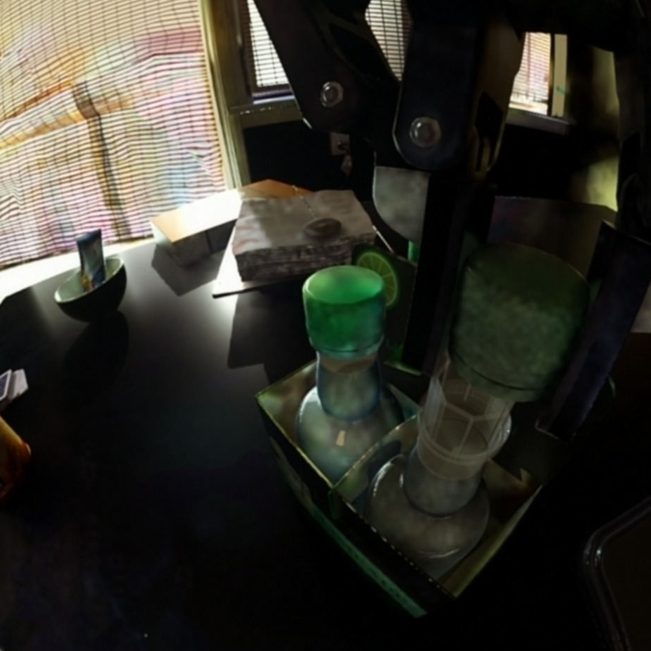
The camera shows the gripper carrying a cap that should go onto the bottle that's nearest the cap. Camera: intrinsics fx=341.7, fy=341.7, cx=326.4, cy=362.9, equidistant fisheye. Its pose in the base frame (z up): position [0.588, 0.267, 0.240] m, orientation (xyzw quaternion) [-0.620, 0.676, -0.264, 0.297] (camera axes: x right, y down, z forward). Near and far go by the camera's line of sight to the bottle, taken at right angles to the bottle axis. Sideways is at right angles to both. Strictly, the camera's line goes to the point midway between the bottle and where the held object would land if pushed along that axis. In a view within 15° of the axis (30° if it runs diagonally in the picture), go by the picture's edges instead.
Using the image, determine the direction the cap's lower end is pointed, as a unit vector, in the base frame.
[0.01, 0.00, -1.00]
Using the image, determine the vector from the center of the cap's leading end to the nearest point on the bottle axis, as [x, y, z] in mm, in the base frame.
[1.2, 4.0, 0.0]
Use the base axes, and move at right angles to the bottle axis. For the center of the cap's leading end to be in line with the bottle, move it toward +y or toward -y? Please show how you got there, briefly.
Move to the right ≈ -3.9 mm, along [-0.59, -0.81, 0.00]
Move further from the camera ≈ -1.4 mm, along [0.81, -0.59, 0.00]
y: -3.9 × -0.81 + -1.4 × -0.59 = 4.0 mm
Answer: +y
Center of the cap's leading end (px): (504, 355)
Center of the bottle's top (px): (475, 385)
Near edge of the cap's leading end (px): (491, 397)
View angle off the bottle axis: 46°
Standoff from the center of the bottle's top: 9.4 mm
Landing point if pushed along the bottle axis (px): (493, 387)
